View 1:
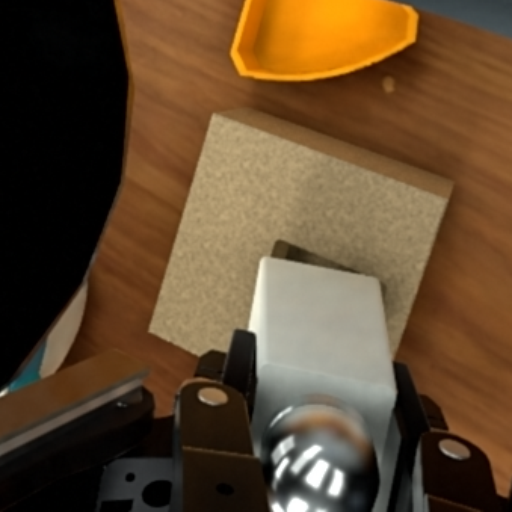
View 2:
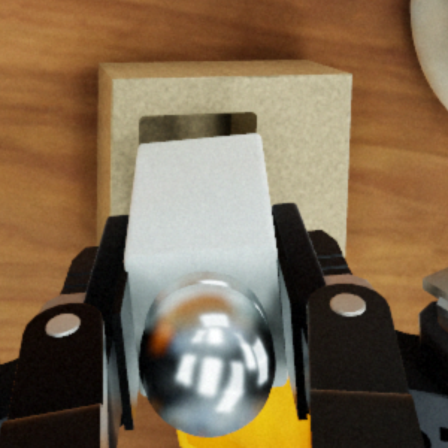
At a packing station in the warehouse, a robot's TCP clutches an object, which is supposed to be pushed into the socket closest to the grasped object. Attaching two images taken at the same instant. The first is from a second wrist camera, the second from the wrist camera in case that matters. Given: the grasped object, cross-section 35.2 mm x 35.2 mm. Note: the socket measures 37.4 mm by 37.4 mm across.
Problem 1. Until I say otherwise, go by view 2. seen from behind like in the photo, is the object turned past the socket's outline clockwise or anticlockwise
anticlockwise
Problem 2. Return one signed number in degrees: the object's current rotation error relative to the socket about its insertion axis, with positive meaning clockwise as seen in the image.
-7
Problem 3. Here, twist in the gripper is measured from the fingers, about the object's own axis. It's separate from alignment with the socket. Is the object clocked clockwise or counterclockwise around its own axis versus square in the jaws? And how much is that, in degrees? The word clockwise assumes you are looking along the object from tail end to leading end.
Counterclockwise, 1 degree
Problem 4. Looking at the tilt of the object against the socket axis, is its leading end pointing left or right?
Right
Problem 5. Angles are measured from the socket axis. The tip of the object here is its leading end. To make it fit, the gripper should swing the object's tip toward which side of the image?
Left
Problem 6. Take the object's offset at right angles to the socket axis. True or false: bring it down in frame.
False
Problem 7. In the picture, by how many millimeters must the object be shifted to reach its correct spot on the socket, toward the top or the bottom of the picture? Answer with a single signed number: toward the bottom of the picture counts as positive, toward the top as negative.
-2.6 mm
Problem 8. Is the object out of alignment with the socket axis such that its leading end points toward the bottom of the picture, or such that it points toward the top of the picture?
Up
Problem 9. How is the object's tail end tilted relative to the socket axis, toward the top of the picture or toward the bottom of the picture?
Down
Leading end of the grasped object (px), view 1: [309, 323]
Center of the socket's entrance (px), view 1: [313, 314]
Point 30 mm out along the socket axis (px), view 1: [285, 351]
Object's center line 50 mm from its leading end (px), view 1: [315, 413]
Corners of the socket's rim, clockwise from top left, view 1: [276, 237], [388, 284], [351, 395], [242, 343]
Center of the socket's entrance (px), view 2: [198, 173]
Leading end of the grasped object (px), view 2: [204, 196]
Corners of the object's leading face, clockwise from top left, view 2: [137, 142], [260, 131], [271, 249], [150, 259]
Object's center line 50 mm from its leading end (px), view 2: [206, 291]
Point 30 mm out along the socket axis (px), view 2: [229, 209]
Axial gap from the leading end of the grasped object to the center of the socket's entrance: 12.4 mm
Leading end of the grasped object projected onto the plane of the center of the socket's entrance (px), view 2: [193, 182]
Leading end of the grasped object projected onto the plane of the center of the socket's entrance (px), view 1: [319, 309]
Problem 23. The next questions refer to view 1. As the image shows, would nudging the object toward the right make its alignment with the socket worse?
Yes
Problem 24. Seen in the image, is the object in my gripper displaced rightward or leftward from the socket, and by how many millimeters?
Rightward, 2.2 mm
